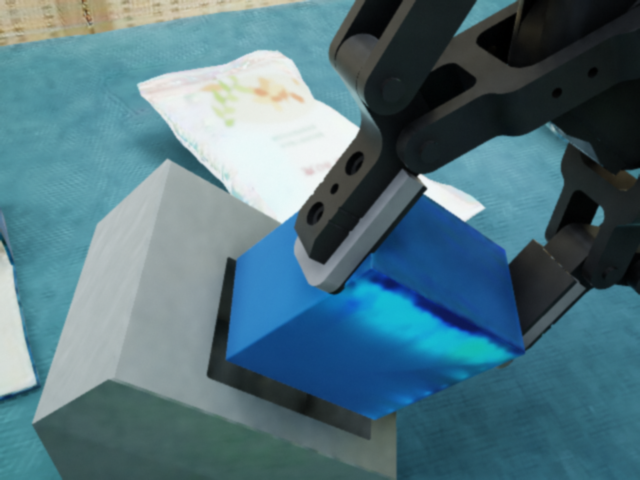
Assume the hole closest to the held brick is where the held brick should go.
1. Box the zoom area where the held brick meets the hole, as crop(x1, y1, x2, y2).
crop(180, 120, 540, 480)
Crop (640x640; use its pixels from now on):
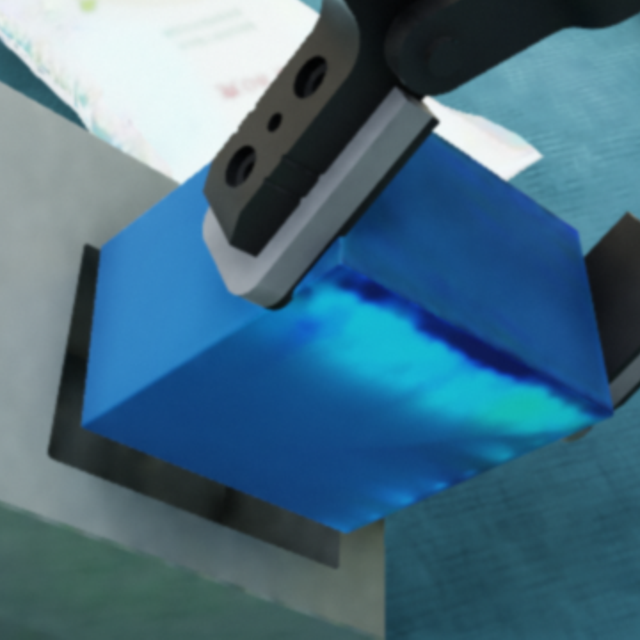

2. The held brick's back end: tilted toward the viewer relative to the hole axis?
No

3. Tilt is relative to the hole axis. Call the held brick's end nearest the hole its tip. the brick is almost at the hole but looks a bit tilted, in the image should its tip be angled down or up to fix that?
its tip should be angled up.

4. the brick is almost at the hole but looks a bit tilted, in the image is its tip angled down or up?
its tip is angled down.

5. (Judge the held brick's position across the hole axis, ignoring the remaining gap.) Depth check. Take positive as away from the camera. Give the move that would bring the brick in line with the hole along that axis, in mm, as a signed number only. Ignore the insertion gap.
-1.8

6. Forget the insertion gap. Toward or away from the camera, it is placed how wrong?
Too far away from the camera

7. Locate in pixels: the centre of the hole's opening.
x=214, y=409

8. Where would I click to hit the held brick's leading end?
x=226, y=393

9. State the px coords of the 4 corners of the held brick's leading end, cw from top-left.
x=99, y=245, x=341, y=365, x=347, y=535, x=78, y=428

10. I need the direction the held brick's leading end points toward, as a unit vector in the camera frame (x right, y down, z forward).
[-0.66, 0.46, 0.59]

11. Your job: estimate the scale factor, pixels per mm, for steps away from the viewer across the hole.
3.7

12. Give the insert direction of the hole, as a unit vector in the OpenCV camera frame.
[-0.66, 0.40, 0.64]

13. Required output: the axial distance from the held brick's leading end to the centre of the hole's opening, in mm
2.8 mm

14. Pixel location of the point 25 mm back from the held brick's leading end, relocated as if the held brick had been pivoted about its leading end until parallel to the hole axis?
x=317, y=349

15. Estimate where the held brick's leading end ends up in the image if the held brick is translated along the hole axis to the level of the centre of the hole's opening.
x=216, y=397

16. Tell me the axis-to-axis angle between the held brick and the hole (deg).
4°
